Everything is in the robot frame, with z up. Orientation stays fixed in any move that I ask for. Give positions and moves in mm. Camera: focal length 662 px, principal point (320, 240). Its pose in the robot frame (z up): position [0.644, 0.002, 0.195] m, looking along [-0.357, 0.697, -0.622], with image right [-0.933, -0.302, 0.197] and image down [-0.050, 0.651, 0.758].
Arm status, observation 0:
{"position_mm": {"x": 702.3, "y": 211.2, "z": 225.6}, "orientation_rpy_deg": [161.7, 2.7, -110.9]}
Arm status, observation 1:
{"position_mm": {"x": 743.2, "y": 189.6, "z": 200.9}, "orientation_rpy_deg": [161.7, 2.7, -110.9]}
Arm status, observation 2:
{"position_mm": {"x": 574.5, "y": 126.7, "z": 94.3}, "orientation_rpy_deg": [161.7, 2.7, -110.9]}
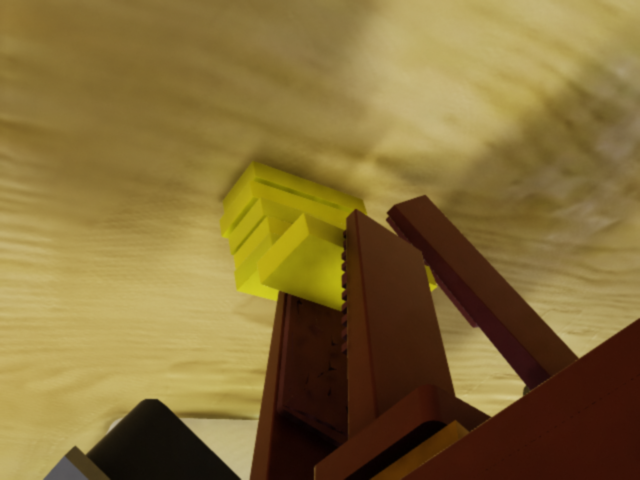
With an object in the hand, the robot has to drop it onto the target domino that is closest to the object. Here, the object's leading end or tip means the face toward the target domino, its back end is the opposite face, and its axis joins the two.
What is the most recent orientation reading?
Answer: [161.7, 2.7, -110.9]
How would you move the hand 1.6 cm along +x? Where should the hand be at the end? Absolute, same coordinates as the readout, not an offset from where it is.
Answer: {"x": 590.5, "y": 126.7, "z": 94.3}
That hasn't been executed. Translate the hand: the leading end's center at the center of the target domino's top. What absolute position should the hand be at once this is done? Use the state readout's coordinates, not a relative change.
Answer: {"x": 572.3, "y": 153.2, "z": 82.7}
